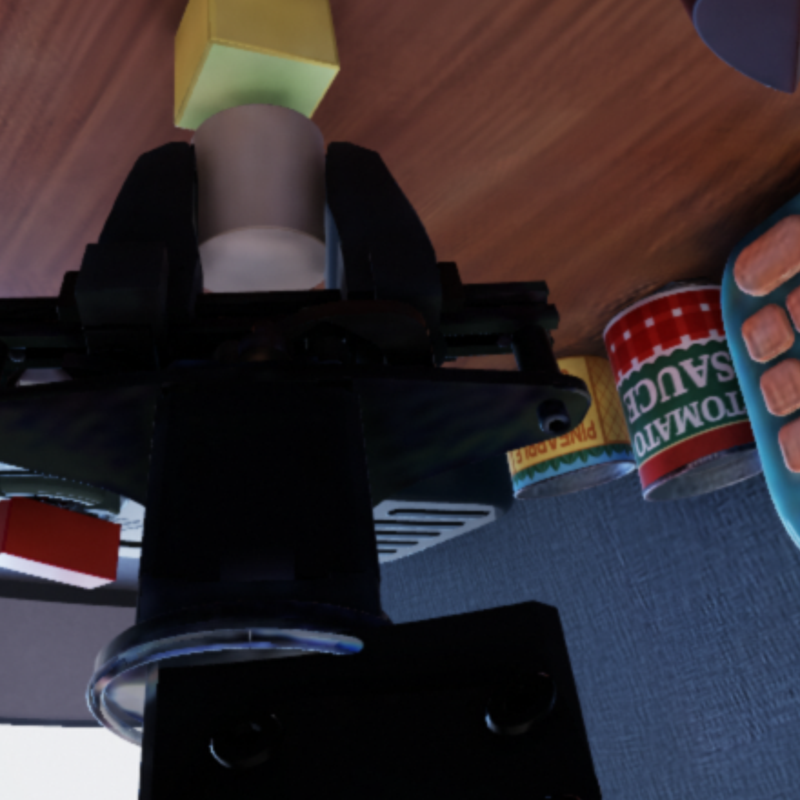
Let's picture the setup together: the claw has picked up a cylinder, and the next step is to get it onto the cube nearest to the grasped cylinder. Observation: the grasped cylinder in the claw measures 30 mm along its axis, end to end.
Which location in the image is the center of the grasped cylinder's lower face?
(257, 146)
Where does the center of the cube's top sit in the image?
(254, 98)
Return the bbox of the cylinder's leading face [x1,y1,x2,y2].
[190, 102, 323, 184]
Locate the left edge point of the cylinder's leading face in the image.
(190, 149)
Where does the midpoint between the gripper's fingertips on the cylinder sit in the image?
(258, 189)
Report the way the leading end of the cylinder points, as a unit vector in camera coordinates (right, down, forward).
[-0.05, -0.85, 0.53]
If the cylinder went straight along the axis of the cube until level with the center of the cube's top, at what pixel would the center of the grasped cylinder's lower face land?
(254, 109)
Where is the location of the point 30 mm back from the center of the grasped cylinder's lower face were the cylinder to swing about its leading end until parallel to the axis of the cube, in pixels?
(265, 264)
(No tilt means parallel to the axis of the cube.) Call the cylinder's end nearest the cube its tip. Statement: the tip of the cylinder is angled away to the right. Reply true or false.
true
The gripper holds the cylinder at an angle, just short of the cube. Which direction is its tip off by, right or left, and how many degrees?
Right, 2 degrees
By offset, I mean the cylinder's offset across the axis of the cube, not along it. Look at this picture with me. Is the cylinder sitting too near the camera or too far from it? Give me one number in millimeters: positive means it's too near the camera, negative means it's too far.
-3.7 mm
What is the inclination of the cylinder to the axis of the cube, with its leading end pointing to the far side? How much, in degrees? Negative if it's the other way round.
-1
